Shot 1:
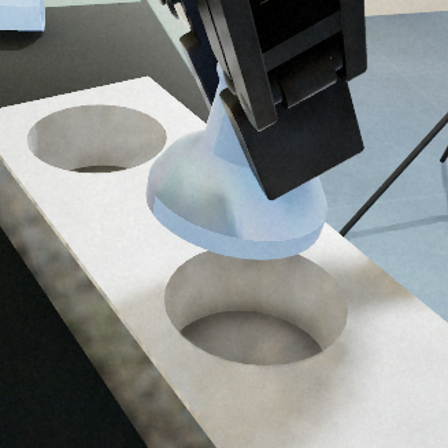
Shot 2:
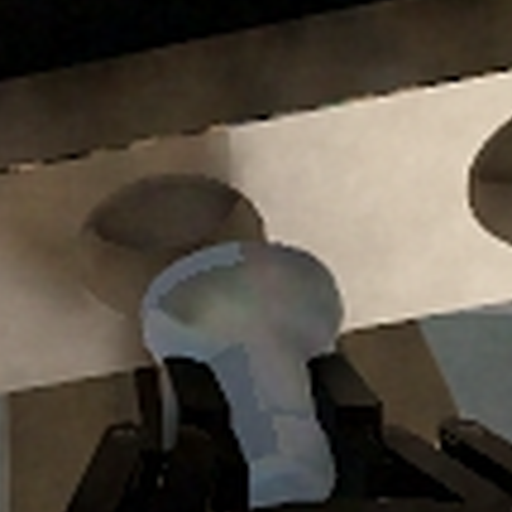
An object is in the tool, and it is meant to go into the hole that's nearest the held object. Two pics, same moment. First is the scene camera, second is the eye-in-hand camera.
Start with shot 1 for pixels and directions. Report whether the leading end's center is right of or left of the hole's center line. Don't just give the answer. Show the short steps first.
Leading end at (234, 206), hole at (255, 299)
Gap along the axis ≈ 16.6 mm
Pushed straight in, it lands at (228, 272)
Its miss has a component of 30.0 px left
Scale that way ≈ 4.82 px/mm
Offset = 30.0 / 4.82 = 6.2 mm
Final answer: left
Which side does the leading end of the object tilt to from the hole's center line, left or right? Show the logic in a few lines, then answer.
Leading end at (234, 206)
10 mm back along its center line: (245, 160)
If it were straight, that would be at (238, 161)
The difference has a component of 7.2 px right
At about 5.36 px/mm, that's 7.2 / 5.36 = 1.3 mm
Its tail end leans asin(1.3 / 10) = 7° that way, so its leading end points left
Final answer: left
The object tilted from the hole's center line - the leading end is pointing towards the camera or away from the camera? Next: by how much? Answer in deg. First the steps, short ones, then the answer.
If it were straight, the object would be seen about 57° from end-on
It's seen about 60° from end-on
Its tail end leans 60 - 57 = 3° away from the camera, so its leading end points towards the camera
Final answer: towards, 3°
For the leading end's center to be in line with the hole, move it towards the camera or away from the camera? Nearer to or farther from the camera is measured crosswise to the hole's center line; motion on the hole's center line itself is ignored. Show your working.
Shot 1: leading end at (234, 206), hole at (255, 299)
Shot 2: leading end at (239, 305), hole at (170, 250)
Let g be the gap along the axis, d the offset away from shot 1's camera, and s the offset to the right in shot 1
s ≈ -6.2 mm
In shot 1 it looks 17.5 mm out along the axis: 0.76 g + 0.65 d + 0.02 s = 17.5
In shot 2 it looks 9.9 mm across the axis (right is positive): 0.8 d - 0.6 s = 9.9
Solving: g = 16.6 mm, d = 7.7 mm
Final answer: towards
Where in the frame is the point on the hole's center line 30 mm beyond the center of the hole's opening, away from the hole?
(272, 169)
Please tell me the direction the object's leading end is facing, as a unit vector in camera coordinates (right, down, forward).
[-0.17, 0.75, 0.64]
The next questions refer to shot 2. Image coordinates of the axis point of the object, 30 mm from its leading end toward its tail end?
(277, 472)
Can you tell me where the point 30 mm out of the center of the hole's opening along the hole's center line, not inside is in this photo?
(198, 378)
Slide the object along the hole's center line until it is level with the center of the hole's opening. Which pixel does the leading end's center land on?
(220, 239)
